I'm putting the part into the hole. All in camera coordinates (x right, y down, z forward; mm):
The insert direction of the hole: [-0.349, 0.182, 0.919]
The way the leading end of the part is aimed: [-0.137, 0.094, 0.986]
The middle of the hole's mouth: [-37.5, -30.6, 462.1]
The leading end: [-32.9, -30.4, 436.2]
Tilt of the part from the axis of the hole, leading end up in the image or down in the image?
up
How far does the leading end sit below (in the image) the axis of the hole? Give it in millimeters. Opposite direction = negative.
5.3
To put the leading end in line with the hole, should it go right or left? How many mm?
right, 4.5 mm
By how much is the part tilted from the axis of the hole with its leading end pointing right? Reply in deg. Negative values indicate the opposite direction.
12
